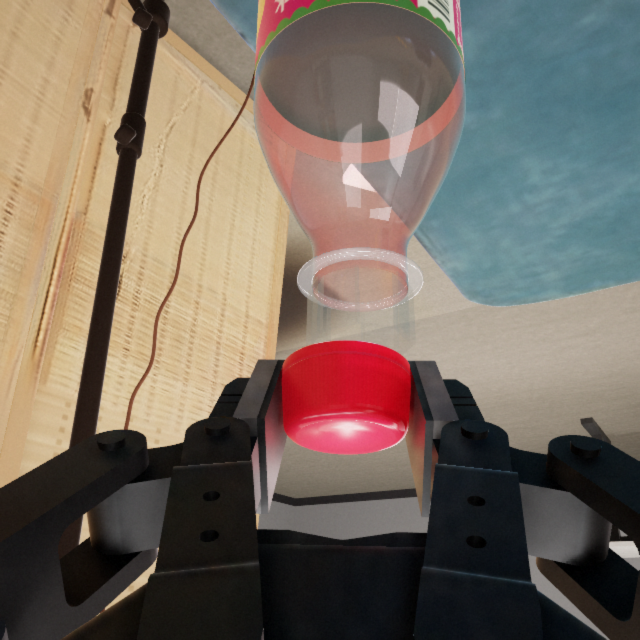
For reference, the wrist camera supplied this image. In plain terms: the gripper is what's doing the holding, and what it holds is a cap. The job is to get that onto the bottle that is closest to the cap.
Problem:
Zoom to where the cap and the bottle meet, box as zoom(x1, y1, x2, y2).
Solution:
zoom(210, 300, 440, 530)
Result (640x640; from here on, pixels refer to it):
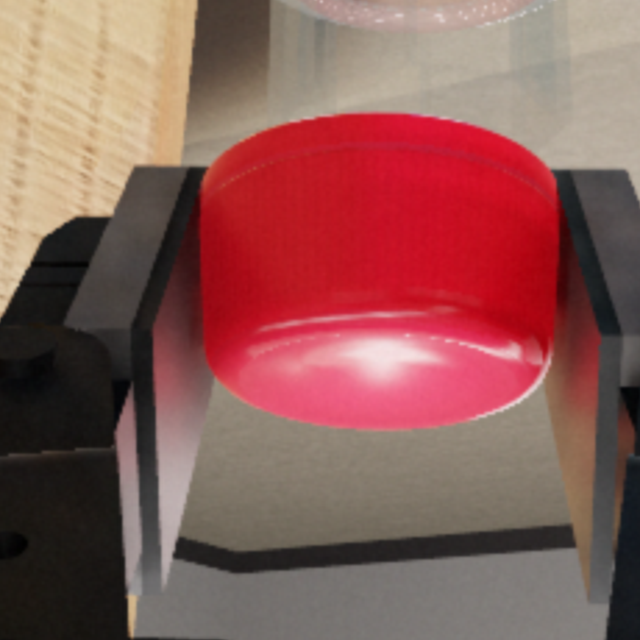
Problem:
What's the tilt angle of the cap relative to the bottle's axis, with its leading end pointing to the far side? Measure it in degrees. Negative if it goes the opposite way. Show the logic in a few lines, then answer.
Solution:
Leading end at (378, 193)
10 mm back along its center line: (378, 297)
If it were straight, that would be at (378, 300)
The difference has a component of 3.0 px to the near side
At about 3.43 px/mm, that's 3.0 / 3.43 = 0.9 mm
Its rear end leans asin(0.9 / 10) = 5° that way, so its leading end points to the far side
Answer: +5
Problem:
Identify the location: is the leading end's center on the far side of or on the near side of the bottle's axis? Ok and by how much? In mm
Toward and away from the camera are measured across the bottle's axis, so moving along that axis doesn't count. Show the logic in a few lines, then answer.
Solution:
Leading end at (378, 193), bottle at (418, 124)
Gap along the axis ≈ 3.7 mm
Pushed straight on, it lands at (379, 154)
Its miss has a component of 29.8 px to the far side
Scale that way ≈ 4.31 px/mm
Offset = 29.8 / 4.31 = 6.9 mm
Answer: far side, 6.9 mm
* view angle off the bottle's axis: 67°
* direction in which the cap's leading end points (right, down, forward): [0.03, -0.86, 0.50]
